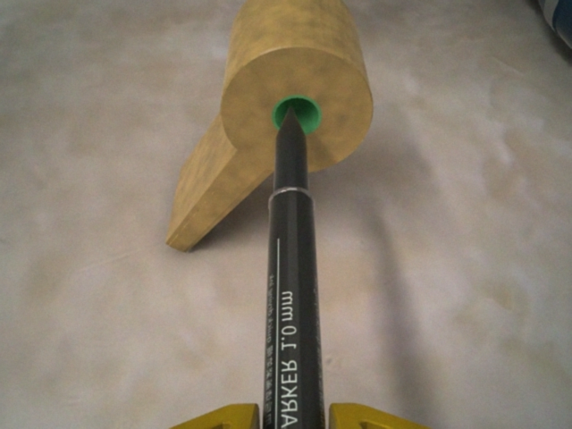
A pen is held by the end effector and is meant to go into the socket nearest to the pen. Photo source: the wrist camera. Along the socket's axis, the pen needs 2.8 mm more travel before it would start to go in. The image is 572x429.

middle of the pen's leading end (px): (290, 106)
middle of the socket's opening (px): (296, 116)
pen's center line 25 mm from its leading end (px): (291, 161)
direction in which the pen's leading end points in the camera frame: [0.00, -0.71, 0.70]
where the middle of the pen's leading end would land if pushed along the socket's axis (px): (290, 101)
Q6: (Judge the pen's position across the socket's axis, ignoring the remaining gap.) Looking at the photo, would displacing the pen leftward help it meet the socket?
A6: No
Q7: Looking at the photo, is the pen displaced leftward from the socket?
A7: Yes
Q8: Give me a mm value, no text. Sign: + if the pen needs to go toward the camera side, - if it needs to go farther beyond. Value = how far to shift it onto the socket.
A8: -5.6
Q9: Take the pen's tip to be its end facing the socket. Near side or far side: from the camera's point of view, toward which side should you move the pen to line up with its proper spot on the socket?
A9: Far side
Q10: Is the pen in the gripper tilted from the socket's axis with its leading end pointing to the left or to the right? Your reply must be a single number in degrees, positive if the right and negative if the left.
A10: 1
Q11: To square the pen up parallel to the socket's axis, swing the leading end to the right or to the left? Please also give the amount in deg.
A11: 1 deg left
